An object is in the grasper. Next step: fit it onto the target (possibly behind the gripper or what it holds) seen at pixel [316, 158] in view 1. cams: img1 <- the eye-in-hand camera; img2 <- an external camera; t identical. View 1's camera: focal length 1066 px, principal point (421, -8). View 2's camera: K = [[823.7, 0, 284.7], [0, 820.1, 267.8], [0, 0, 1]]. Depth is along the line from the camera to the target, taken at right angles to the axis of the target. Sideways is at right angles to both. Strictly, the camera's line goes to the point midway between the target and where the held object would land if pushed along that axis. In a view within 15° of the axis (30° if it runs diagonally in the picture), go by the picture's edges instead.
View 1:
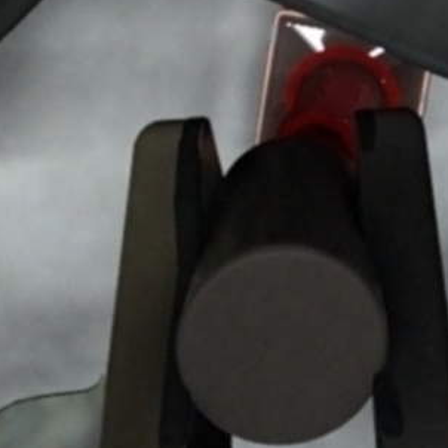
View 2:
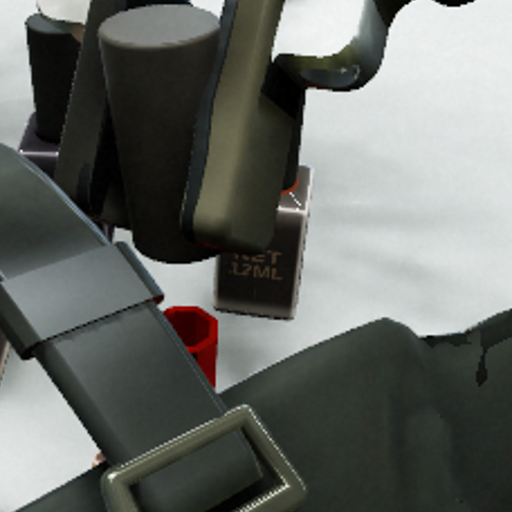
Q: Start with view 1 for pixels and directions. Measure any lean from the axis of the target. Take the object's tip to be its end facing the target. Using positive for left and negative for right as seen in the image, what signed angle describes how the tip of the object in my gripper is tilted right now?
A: 6.6°
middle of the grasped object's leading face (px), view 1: (292, 209)
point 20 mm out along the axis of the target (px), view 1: (293, 207)
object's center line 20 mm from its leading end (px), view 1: (287, 277)
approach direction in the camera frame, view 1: [0.03, -0.12, 0.99]
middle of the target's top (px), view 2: (183, 328)
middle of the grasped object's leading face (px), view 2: (185, 235)
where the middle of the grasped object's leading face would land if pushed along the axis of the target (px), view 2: (183, 328)
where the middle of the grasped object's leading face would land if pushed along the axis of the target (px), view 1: (315, 158)
